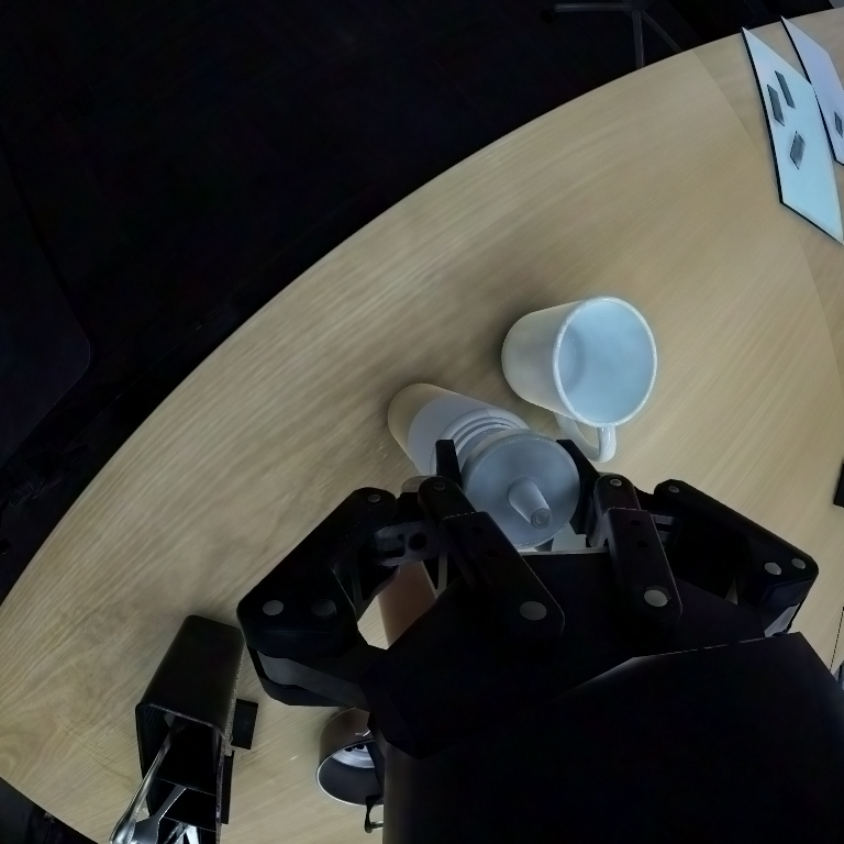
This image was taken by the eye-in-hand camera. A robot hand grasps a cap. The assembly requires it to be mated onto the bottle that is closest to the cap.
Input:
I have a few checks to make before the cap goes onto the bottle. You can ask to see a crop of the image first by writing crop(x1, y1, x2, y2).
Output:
crop(420, 420, 630, 630)
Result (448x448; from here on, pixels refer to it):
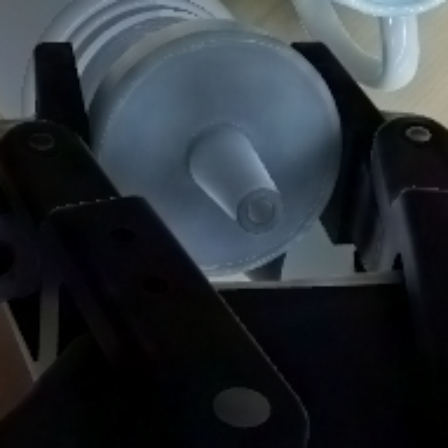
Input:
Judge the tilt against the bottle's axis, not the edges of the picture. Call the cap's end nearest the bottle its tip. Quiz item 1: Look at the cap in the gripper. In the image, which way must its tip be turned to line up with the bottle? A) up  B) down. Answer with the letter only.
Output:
A
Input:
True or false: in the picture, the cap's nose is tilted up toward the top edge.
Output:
False
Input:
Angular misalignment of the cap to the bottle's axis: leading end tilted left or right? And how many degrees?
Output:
Right, 12 degrees
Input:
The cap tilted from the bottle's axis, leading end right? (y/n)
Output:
Yes
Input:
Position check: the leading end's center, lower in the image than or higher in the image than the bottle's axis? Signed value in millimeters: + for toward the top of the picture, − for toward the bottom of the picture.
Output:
1.9
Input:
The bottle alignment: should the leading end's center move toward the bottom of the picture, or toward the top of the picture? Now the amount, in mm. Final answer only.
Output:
Down, 1.9 mm
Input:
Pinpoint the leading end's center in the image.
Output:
(206, 140)
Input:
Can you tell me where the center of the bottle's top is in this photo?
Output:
(170, 117)
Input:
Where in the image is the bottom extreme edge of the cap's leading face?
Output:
(199, 255)
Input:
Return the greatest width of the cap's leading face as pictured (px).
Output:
248 px
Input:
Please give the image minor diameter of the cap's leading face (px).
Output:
229 px
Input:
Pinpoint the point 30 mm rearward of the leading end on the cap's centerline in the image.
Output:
(254, 201)
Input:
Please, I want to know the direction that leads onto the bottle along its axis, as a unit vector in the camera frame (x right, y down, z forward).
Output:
[-0.21, -0.16, 0.96]
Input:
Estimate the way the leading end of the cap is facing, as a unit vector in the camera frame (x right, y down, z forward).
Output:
[0.00, -0.12, 0.99]
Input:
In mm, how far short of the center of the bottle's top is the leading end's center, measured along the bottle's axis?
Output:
19.9 mm
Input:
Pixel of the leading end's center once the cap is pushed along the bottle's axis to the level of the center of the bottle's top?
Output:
(161, 108)
